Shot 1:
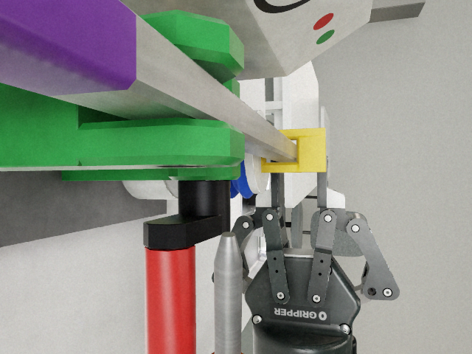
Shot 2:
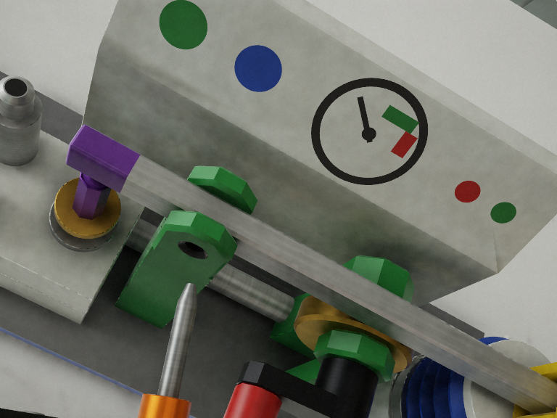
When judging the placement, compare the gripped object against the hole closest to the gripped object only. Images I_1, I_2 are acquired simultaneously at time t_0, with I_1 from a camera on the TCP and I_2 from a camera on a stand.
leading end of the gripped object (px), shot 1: (228, 234)
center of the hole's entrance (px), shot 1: (181, 166)
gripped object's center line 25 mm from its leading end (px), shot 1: (227, 339)
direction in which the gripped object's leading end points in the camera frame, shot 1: [0.01, -0.97, -0.25]
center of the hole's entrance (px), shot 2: (192, 250)
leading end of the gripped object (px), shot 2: (191, 284)
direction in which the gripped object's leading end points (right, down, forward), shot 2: [0.15, -0.92, 0.37]
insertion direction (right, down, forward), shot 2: [0.34, -0.80, 0.50]
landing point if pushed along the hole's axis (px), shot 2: (209, 246)
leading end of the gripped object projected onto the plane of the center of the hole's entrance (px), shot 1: (228, 166)
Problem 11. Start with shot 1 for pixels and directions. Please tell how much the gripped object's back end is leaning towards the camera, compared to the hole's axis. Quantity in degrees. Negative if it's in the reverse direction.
-15
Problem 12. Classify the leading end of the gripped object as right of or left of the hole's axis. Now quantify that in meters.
right, 0.0095 m
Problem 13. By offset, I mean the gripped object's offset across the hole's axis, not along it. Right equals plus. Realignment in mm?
-9.5 mm
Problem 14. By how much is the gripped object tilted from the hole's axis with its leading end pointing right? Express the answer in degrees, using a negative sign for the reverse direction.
0
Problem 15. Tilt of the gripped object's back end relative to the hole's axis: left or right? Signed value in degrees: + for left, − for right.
0
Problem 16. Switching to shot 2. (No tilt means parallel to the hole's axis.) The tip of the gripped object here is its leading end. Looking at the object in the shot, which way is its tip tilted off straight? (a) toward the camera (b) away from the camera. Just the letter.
a
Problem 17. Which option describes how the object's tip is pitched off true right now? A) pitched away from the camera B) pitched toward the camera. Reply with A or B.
B
